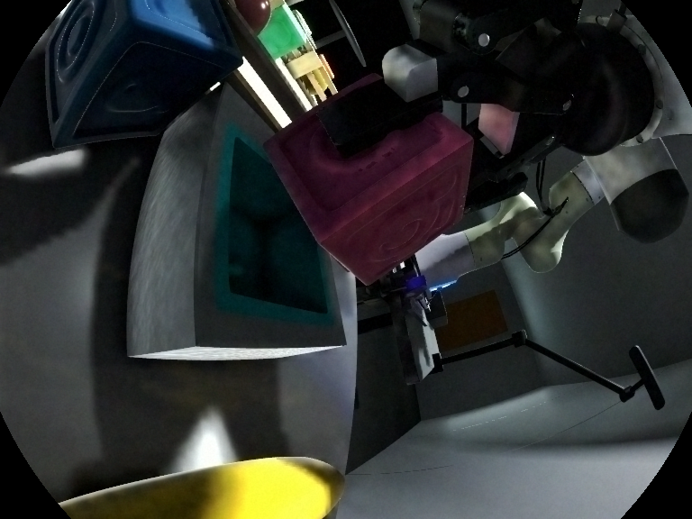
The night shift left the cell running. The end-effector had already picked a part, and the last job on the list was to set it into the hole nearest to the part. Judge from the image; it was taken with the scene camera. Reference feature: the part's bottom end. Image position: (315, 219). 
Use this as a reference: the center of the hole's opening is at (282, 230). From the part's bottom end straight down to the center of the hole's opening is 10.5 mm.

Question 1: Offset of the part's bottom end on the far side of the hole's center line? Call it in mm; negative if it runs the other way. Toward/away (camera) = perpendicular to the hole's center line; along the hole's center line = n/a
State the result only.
9.2
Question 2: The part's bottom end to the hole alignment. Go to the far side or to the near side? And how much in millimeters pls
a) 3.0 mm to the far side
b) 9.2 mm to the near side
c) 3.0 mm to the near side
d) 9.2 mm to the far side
b
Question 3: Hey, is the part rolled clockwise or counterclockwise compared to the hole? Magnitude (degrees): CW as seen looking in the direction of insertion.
0°
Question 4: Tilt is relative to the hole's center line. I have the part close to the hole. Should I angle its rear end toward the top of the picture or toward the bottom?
Bottom
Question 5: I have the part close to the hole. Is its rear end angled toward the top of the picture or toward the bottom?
Top
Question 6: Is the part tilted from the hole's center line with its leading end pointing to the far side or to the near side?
near side
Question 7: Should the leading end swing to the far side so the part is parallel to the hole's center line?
yes
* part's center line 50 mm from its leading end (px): (417, 150)
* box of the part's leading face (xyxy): [259, 143, 367, 287]
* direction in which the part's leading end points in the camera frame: [-0.82, 0.57, 0.09]
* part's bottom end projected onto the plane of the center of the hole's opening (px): (293, 228)
